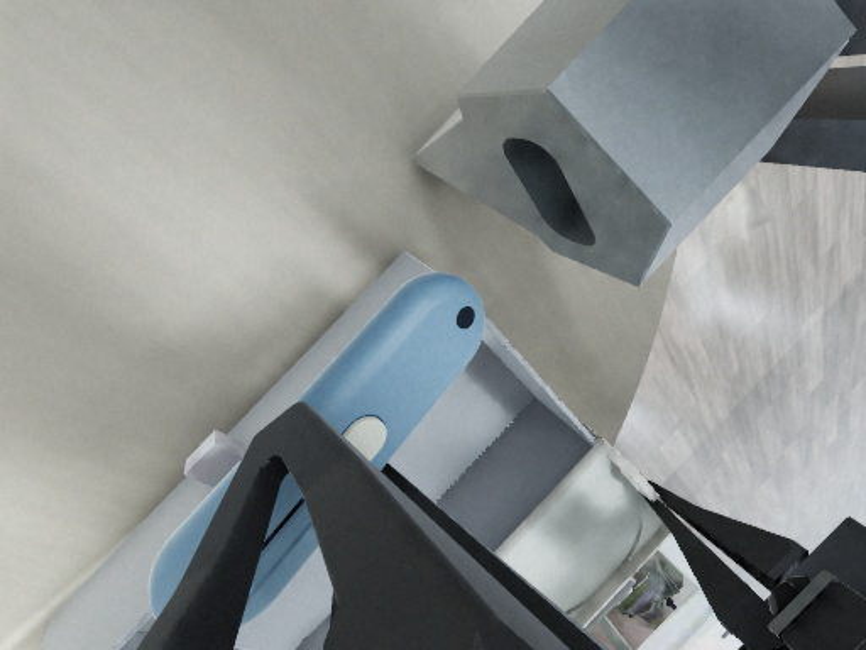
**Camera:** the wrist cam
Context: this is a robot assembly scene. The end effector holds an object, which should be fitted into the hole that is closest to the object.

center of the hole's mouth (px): (550, 196)
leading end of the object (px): (469, 287)
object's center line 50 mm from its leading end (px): (348, 427)
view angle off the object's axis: 70°
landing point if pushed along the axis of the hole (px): (541, 211)
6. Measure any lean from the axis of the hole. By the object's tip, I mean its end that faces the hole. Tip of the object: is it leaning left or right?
Left.
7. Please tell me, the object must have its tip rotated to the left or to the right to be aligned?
To the right.
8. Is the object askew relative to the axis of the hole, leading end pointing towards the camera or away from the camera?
away
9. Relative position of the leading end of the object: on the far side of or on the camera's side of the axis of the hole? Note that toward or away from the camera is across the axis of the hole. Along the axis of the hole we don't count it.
far side
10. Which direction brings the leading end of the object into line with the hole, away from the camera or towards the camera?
towards
